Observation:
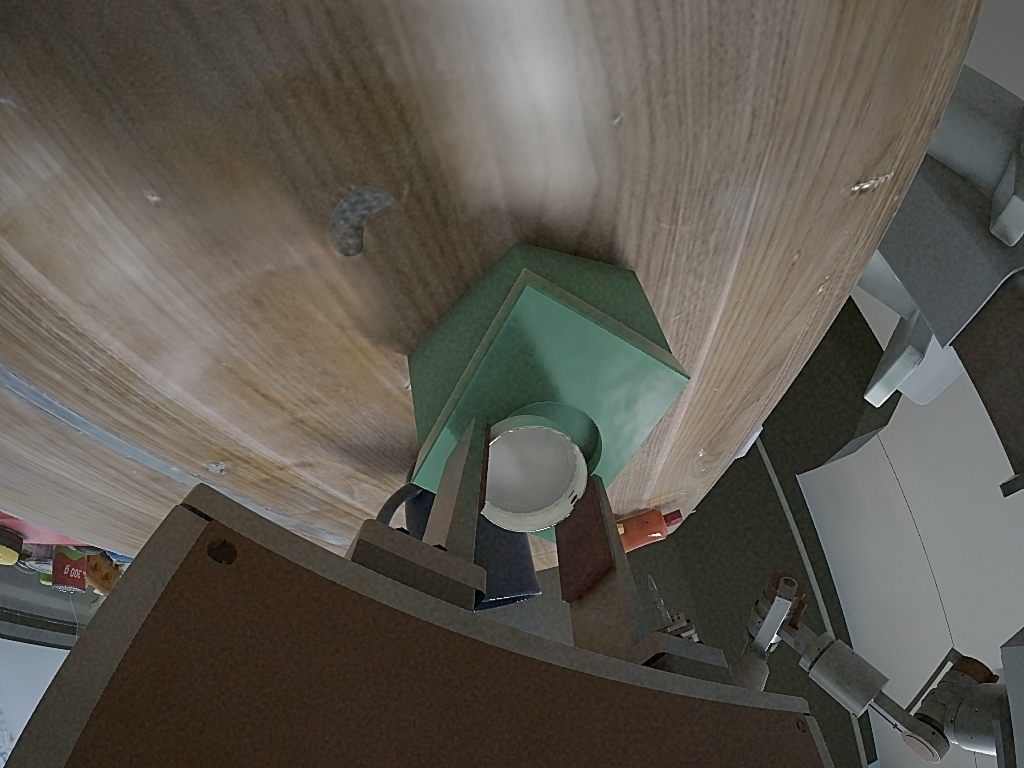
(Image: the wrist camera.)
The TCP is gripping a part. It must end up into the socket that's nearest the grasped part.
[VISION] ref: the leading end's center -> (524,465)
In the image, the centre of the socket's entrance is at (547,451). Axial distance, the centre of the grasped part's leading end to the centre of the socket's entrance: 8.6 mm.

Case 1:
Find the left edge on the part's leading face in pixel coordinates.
(470,472)
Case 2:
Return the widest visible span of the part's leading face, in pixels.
107 px
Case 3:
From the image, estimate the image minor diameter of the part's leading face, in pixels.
97 px
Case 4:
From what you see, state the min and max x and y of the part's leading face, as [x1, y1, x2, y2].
[470, 414, 576, 512]
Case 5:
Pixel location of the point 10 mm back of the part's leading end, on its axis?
(528,477)
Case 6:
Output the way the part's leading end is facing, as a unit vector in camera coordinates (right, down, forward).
[-0.11, -0.24, 0.96]
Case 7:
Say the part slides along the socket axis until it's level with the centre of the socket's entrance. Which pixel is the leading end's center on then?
(523,452)
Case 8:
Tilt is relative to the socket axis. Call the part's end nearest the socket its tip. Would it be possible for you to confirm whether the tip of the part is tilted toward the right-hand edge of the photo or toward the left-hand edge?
It is tilted toward the left-hand edge.
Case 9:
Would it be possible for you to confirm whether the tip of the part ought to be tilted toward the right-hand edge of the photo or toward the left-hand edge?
It ought to be tilted toward the right-hand edge.
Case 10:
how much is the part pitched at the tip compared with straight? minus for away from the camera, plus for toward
-9.9°
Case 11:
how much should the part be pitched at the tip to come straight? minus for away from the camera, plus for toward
+9.9°
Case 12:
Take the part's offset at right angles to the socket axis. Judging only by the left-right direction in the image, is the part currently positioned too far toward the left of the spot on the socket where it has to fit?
Yes
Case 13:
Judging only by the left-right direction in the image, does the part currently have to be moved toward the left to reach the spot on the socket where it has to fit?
No
